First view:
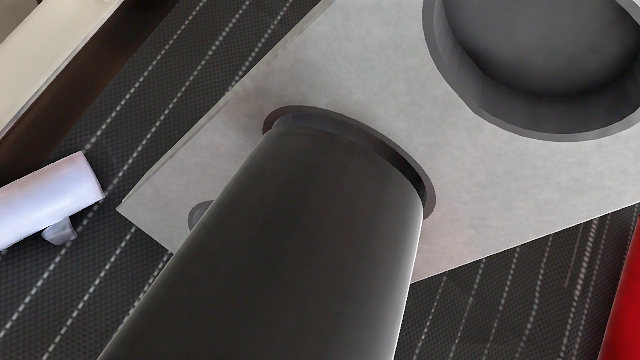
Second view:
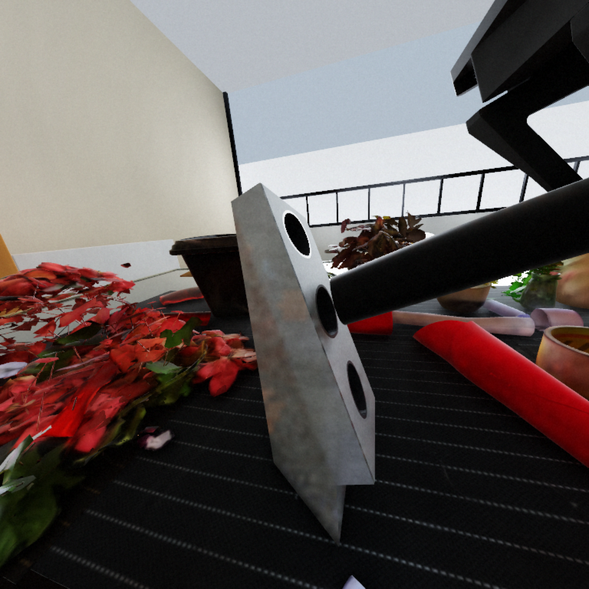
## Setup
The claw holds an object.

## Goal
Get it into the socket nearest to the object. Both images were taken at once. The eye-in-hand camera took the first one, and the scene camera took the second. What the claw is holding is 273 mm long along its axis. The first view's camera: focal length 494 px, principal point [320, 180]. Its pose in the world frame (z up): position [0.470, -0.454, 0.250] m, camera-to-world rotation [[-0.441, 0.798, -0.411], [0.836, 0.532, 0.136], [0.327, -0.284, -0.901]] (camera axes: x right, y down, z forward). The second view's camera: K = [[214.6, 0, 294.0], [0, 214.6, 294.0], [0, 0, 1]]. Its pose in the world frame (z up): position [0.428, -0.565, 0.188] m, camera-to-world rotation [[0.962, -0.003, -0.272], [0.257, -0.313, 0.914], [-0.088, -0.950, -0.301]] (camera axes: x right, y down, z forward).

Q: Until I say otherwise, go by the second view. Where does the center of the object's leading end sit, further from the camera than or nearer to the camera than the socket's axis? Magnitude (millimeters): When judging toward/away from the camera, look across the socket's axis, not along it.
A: 2.2 mm nearer
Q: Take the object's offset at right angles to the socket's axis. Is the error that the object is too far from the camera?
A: No
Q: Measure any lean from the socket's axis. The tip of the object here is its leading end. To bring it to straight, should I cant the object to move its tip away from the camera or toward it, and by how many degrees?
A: Tip toward the camera, 2°
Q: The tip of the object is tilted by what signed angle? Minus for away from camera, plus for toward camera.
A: -2°
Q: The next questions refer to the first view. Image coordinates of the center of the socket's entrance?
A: [346, 170]
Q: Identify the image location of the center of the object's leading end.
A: [341, 183]
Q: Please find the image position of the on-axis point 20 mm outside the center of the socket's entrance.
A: [324, 223]
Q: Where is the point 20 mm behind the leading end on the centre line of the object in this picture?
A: [314, 241]
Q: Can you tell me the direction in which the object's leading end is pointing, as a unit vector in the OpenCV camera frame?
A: [0.32, -0.63, 0.71]
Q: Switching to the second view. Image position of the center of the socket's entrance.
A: [327, 309]
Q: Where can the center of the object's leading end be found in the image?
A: [338, 300]
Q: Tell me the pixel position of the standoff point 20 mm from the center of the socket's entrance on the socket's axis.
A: [356, 299]
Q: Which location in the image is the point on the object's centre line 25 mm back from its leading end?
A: [377, 286]
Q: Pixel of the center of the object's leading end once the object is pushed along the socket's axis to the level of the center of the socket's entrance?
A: [324, 305]
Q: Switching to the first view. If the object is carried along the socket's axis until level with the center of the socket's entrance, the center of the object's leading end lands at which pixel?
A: [350, 160]
